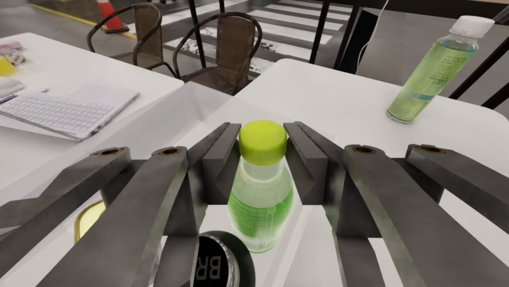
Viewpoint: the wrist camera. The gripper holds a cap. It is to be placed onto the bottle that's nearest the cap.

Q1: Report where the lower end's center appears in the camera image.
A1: [262, 148]

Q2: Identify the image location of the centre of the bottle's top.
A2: [262, 153]

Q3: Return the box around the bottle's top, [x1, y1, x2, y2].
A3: [243, 139, 282, 170]

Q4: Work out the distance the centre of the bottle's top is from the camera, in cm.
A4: 11.5 cm

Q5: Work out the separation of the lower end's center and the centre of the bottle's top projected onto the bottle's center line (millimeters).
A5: 3

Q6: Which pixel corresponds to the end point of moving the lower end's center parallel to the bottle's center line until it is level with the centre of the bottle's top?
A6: [262, 150]

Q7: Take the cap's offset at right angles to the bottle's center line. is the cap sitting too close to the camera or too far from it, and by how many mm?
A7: too far from the camera, 3 mm

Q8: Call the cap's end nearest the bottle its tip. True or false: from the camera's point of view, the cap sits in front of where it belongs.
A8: False

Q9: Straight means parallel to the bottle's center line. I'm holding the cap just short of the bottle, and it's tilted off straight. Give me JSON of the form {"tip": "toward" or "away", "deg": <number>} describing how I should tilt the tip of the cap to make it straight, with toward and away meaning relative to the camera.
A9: {"tip": "away", "deg": 5.6}

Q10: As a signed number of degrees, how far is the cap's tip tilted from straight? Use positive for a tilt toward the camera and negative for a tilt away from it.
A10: +5.6°
